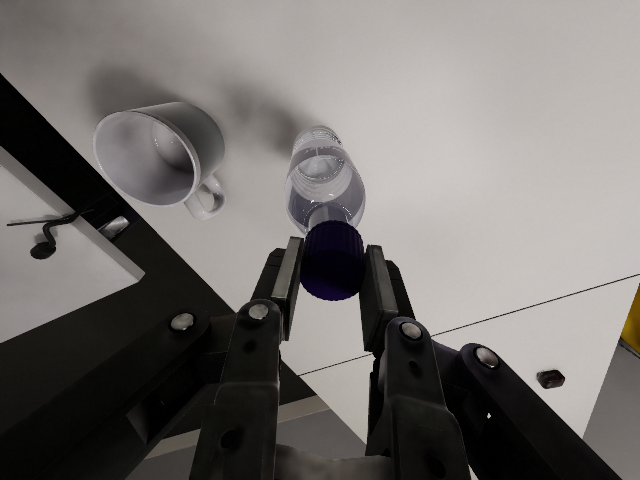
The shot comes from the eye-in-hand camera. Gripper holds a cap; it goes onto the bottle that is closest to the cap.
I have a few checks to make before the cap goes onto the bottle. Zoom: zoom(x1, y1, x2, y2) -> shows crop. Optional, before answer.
zoom(270, 160, 450, 340)
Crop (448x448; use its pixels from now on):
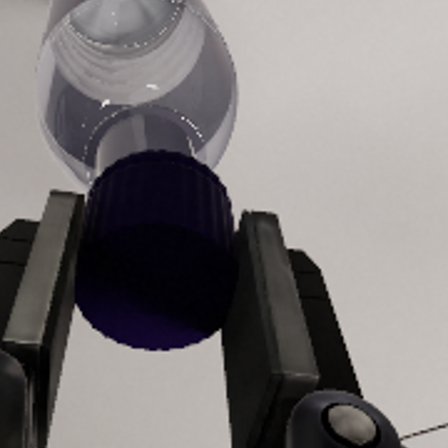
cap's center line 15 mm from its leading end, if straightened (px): (165, 257)

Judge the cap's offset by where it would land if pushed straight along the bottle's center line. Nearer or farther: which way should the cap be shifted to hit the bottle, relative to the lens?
Farther
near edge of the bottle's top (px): (136, 106)
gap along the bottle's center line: 30.8 mm
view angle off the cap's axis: 34°
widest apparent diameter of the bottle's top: 123 px
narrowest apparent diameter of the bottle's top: 106 px
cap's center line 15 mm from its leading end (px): (156, 256)

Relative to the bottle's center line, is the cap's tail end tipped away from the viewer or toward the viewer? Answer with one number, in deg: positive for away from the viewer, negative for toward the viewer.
-2
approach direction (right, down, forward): [-0.04, -0.55, 0.84]
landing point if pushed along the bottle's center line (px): (146, 141)
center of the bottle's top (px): (145, 163)
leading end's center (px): (158, 211)

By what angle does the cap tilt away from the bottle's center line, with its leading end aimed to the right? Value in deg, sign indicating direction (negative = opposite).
6
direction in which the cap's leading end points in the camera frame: [0.07, -0.54, 0.84]
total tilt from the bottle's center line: 6°
